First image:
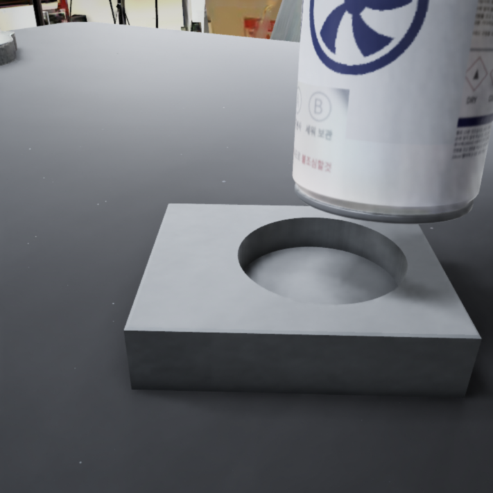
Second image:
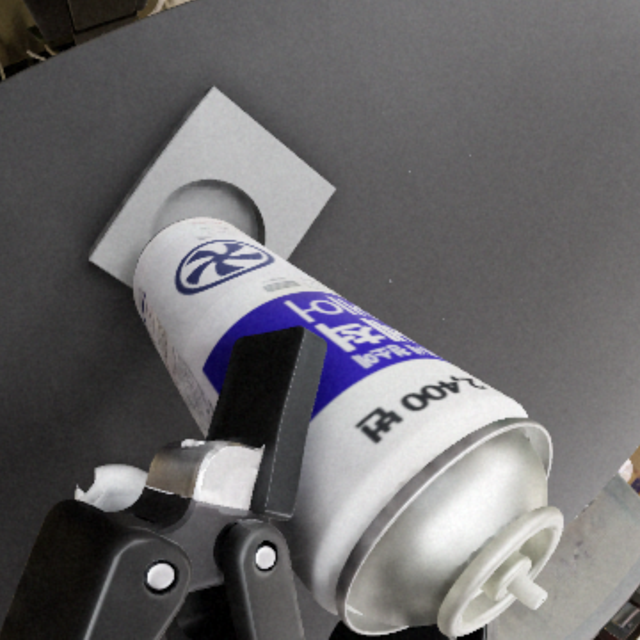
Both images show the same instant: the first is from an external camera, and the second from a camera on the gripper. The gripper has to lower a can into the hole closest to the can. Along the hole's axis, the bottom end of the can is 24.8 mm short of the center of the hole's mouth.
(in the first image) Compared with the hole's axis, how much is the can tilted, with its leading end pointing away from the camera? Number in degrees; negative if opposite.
-8
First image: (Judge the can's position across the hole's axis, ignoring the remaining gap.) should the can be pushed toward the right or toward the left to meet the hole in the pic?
toward the left
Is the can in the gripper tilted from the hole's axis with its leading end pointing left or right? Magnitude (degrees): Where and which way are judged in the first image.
Right, 1°
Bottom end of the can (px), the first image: (380, 196)
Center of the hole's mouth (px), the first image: (321, 255)
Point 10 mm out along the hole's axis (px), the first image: (323, 230)
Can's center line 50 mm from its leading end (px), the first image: (399, 38)
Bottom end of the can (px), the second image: (195, 279)
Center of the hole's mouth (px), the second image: (208, 240)
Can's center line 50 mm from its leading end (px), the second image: (234, 323)
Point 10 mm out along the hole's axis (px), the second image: (213, 243)
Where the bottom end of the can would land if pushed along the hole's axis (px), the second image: (186, 266)
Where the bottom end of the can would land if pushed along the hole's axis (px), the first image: (371, 258)
